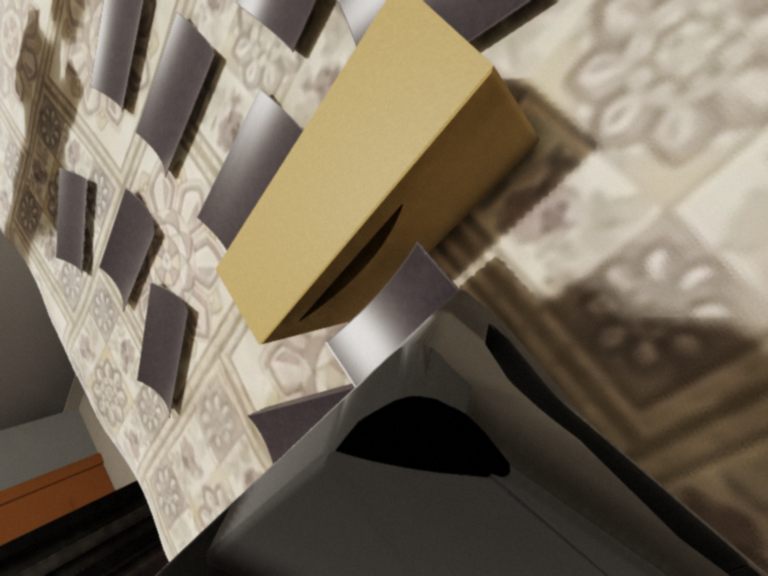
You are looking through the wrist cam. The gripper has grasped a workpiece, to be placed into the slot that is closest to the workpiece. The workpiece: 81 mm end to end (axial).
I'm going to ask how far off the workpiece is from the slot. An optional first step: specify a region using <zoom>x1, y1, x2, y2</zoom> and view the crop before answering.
<zoom>220, 180, 450, 410</zoom>
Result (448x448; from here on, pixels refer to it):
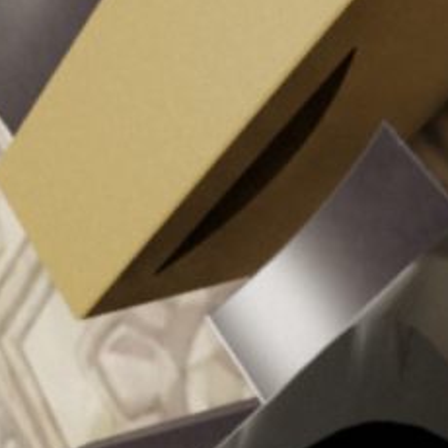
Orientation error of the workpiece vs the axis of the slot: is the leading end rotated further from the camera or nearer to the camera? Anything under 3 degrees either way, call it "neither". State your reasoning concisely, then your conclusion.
Leading end at (296, 225)
10 mm back along its center line: (332, 273)
If it were straight, that would be at (331, 274)
The difference has a component of 0.4 px nearer to the camera
At about 1.29 px/mm, that's 0.4 / 1.29 = 0.3 mm
Its tail end leans asin(0.3 / 10) = 2° that way, so its leading end points further from the camera
Answer: neither
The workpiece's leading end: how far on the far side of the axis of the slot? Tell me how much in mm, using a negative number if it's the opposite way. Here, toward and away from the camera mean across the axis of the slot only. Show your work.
Leading end at (296, 225), slot at (261, 172)
Gap along the axis ≈ 8.5 mm
Pushed straight in, it lands at (268, 185)
Its miss has a component of 14.1 px further from the camera
Scale that way ≈ 2.22 px/mm
Offset = 14.1 / 2.22 = 6.4 mm
Answer: 6.4
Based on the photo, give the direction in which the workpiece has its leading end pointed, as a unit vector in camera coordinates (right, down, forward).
[-0.58, -0.75, 0.32]
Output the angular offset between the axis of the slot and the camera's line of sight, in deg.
68 degrees
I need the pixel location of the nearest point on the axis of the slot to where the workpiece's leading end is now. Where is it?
(291, 214)
